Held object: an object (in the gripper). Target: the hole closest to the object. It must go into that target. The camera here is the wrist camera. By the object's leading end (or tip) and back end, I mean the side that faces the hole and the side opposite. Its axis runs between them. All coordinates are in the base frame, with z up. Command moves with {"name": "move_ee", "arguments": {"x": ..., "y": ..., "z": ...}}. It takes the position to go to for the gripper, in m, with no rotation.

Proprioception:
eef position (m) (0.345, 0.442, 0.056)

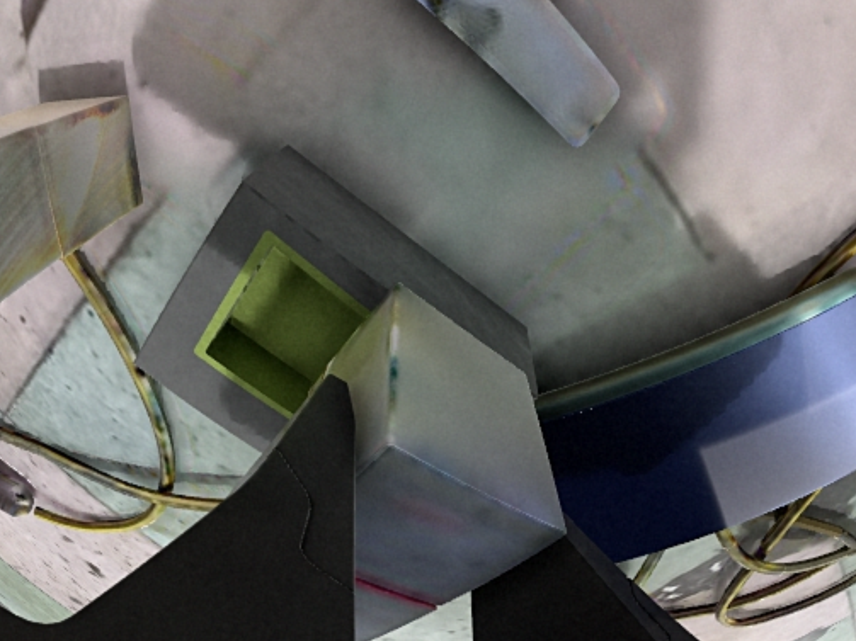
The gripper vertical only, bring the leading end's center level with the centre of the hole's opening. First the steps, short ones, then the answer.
Now at (0.345, 0.442, 0.056)
Move by (0.000, 0.000, -0.007)
x: 0.345 + 0.000 = 0.345
y: 0.442 + 0.000 = 0.442
z: 0.056 - 0.007 = 0.049
=> {"name": "move_ee", "arguments": {"x": 0.345, "y": 0.442, "z": 0.049}}
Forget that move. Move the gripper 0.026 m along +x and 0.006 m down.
{"name": "move_ee", "arguments": {"x": 0.371, "y": 0.442, "z": 0.050}}
